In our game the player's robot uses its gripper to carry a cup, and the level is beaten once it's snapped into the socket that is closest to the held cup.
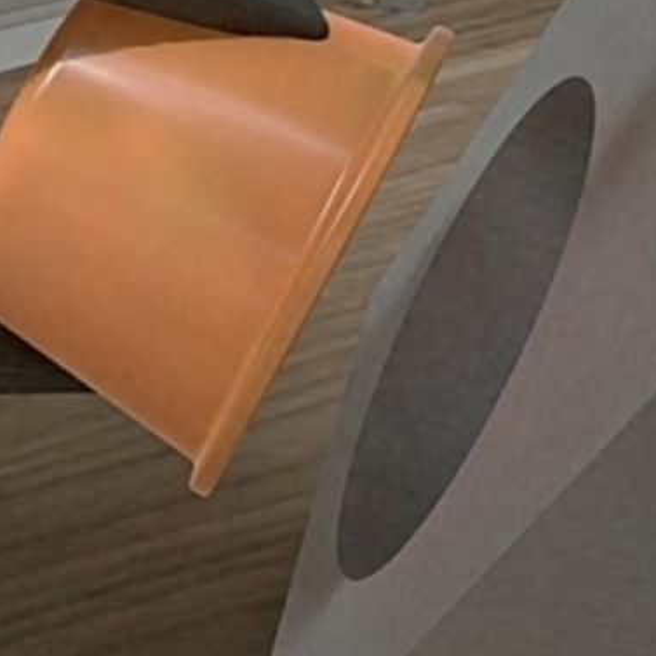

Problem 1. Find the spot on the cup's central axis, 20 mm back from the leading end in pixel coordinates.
[183, 190]
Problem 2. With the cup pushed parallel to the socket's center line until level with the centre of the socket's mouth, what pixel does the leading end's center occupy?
[455, 324]
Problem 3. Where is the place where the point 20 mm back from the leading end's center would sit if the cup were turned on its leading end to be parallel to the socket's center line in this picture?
[178, 199]
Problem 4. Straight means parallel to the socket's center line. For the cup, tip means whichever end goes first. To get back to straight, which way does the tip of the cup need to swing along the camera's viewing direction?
Away from the camera
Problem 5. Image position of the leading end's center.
[329, 267]
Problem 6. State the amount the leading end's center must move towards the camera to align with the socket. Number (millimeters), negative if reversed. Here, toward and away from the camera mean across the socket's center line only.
0.3
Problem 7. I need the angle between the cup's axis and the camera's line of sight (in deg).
89
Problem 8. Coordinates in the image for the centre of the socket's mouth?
[455, 326]
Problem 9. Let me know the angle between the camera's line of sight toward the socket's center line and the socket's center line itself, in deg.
78
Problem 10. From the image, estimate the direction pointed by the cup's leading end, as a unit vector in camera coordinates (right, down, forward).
[0.87, 0.47, -0.12]
